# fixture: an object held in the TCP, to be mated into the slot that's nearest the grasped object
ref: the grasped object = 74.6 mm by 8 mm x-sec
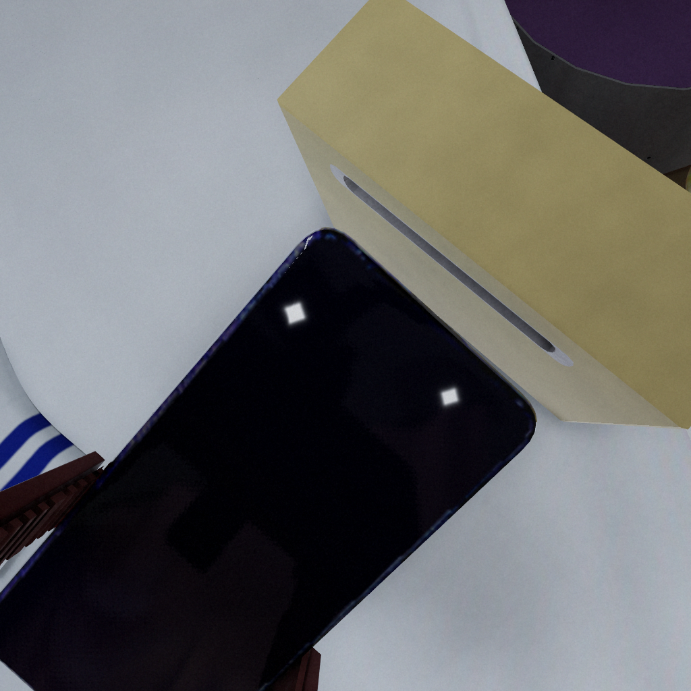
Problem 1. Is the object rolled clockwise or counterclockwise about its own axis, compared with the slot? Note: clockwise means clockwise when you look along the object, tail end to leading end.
clockwise

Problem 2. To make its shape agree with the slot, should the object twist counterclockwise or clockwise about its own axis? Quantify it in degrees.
counterclockwise, 13°

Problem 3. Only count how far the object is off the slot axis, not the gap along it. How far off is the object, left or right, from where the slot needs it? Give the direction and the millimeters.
9.2 mm right

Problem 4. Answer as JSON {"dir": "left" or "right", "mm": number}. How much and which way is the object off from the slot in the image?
{"dir": "right", "mm": 9.2}

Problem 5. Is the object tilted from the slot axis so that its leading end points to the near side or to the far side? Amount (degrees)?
near side, 9°

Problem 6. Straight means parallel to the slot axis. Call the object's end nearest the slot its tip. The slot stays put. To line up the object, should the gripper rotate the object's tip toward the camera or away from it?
Rotate the tip 9° away from the camera.

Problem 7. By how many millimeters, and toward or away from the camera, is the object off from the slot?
14.1 mm toward the camera.

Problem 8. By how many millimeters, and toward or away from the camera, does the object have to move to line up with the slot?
14.1 mm away from the camera.

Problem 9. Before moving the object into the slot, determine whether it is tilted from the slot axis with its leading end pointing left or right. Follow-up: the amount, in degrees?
right, 1°

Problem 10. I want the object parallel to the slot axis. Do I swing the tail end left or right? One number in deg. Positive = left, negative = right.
-1
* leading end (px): [439, 316]
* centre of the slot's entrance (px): [442, 260]
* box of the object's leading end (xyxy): [338, 224, 539, 409]
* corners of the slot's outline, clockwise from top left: [341, 172], [559, 349], [549, 354], [346, 187]
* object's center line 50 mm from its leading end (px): [304, 458]
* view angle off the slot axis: 74°
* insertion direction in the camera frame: [0.68, -0.73, 0.00]
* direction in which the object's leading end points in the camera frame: [0.67, -0.73, -0.16]
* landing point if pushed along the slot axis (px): [480, 272]
